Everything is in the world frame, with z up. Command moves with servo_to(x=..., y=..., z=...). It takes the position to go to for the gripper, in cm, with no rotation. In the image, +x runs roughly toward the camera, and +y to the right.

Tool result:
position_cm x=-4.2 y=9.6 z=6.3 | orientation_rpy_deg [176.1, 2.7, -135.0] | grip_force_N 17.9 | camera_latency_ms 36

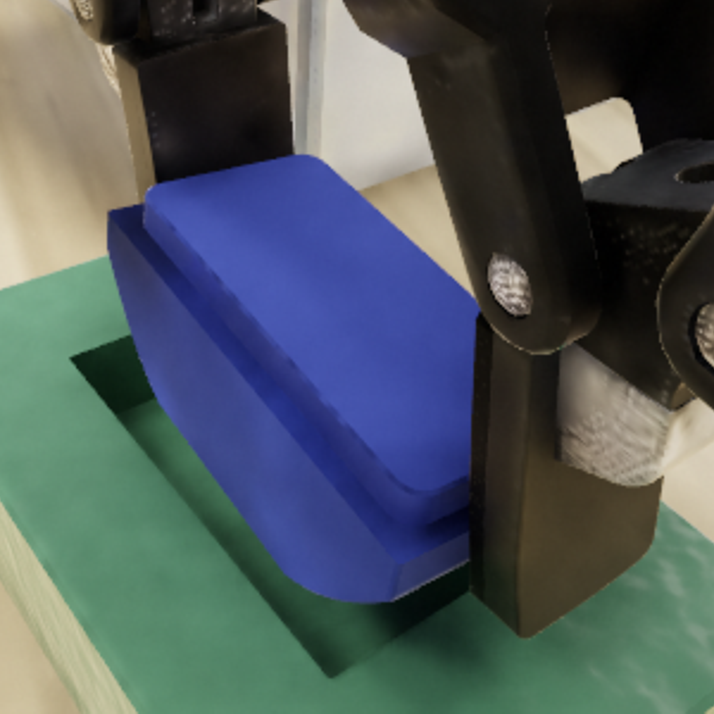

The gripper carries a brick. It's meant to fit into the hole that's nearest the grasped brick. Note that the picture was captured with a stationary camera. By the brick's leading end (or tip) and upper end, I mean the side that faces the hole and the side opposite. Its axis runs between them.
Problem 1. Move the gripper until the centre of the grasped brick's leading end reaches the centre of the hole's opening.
servo_to(x=-4.5, y=9.1, z=5.8)
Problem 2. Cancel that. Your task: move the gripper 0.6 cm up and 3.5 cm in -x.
servo_to(x=-7.7, y=9.6, z=6.9)
